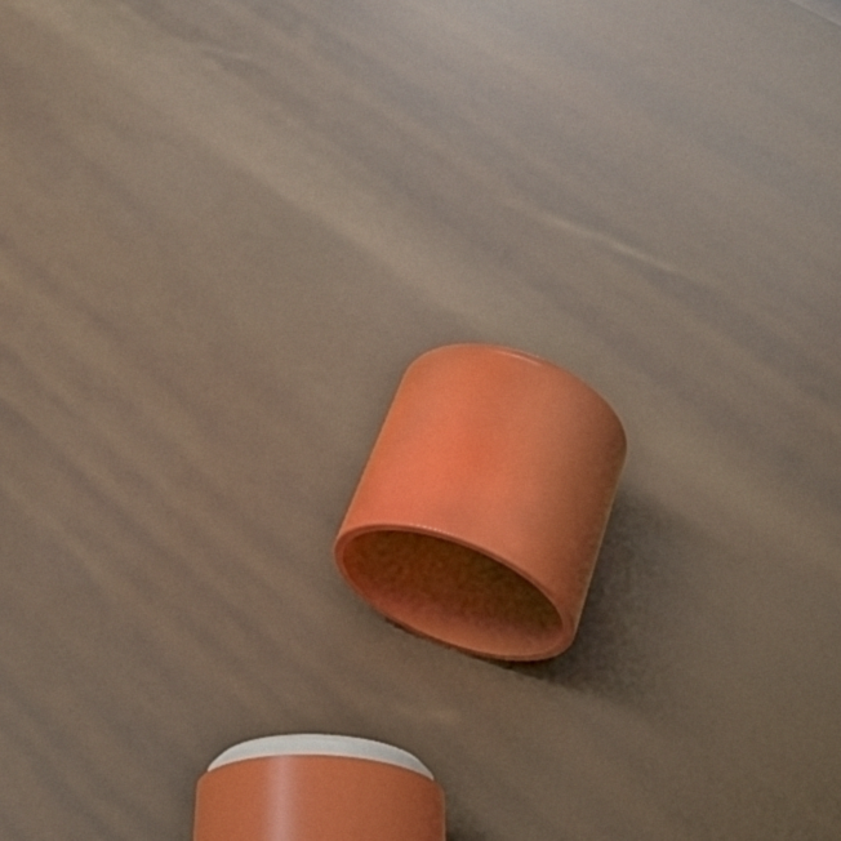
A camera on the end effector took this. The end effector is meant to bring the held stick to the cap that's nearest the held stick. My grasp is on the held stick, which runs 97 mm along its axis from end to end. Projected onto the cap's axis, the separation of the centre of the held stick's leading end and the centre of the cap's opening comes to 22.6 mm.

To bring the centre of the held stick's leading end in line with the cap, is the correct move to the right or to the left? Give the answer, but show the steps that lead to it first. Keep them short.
Leading end at (320, 767), cap at (450, 595)
Gap along the axis ≈ 22.6 mm
Pushed straight in, it lands at (393, 573)
Its miss has a component of 60.5 px to the left
Scale that way ≈ 9.34 px/mm
Offset = 60.5 / 9.34 = 6.5 mm
Answer: right
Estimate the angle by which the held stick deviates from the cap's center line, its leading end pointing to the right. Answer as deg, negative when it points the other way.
-20
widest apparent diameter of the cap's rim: 234 px
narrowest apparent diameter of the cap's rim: 96 px
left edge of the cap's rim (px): (342, 551)
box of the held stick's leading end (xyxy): [208, 731, 433, 800]
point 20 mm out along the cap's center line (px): (389, 769)
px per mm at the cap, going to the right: 9.4
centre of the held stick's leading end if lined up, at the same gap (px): (381, 793)
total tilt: 20°
